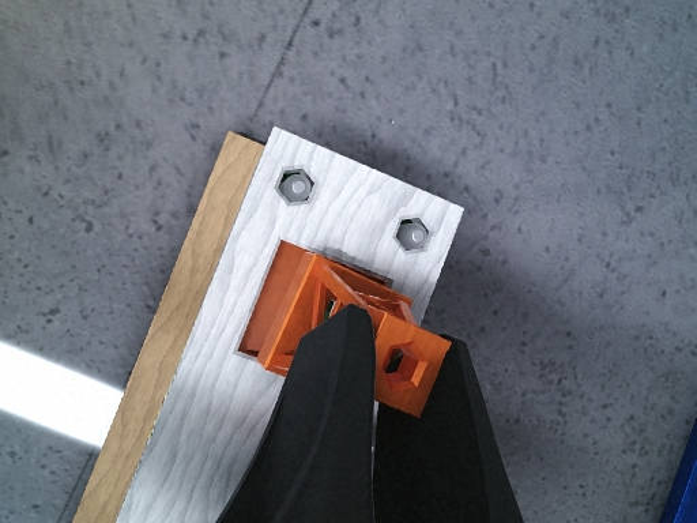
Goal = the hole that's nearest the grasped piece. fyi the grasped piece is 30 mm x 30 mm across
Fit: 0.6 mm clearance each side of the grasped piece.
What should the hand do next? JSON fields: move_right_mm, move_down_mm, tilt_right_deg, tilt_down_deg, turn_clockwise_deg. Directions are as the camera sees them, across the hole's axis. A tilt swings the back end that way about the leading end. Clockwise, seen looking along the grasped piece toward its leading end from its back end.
{"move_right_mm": -3.4, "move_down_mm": -2.5, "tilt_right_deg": -11, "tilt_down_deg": -5, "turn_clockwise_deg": -3}
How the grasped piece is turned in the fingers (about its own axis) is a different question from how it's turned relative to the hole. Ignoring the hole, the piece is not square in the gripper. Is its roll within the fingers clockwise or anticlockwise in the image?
Clockwise
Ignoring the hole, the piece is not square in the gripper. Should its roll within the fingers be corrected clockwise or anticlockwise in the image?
Anticlockwise
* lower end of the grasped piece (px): (330, 327)
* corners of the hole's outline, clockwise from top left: (280, 236), (391, 281), (348, 393), (234, 352)
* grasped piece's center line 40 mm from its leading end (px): (401, 365)
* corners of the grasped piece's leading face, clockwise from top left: (304, 250), (400, 295), (354, 399), (254, 360)
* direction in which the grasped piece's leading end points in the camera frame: [-0.39, -0.10, 0.92]
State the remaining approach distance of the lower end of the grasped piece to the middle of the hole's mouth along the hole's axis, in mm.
Can't tell exactly when looking along the axis: about 0 to 16 mm. A side view would settle it.
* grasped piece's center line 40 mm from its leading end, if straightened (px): (364, 350)
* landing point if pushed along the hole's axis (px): (327, 325)
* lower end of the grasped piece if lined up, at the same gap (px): (317, 317)
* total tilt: 12°
